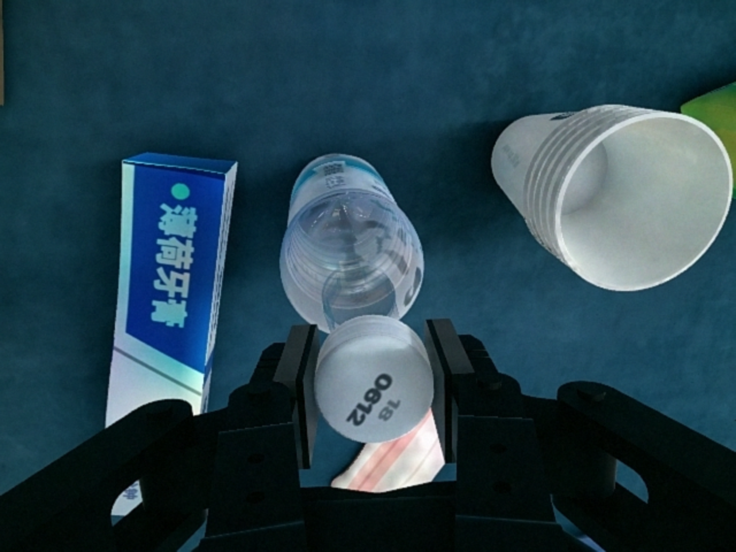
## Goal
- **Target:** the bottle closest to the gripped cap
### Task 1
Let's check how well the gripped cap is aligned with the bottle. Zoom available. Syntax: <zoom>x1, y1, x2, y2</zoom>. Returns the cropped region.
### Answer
<zoom>280, 220, 480, 420</zoom>
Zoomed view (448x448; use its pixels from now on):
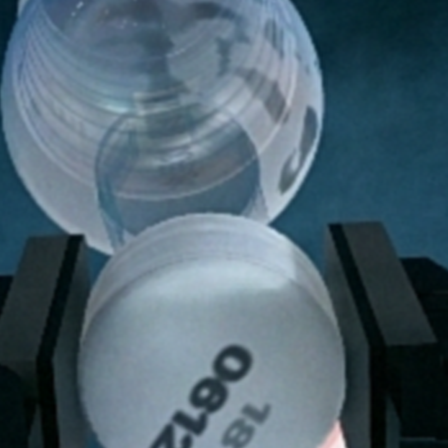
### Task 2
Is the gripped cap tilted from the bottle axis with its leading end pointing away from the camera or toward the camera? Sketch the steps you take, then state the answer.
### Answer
Leading end at (208, 325)
10 mm back along its center line: (210, 362)
If it were straight, that would be at (218, 369)
The difference has a component of 8.5 px toward the camera
At about 7.31 px/mm, that's 8.5 / 7.31 = 1.2 mm
Its tail end leans asin(1.2 / 10) = 7° that way, so its leading end points away from the camera
Answer: away
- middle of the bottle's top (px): (185, 214)
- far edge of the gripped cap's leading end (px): (229, 433)
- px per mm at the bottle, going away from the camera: 6.1
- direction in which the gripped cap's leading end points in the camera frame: [-0.01, -0.28, 0.96]
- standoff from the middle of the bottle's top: 30.8 mm
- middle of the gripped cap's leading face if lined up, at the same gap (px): (207, 323)
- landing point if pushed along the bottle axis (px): (186, 216)
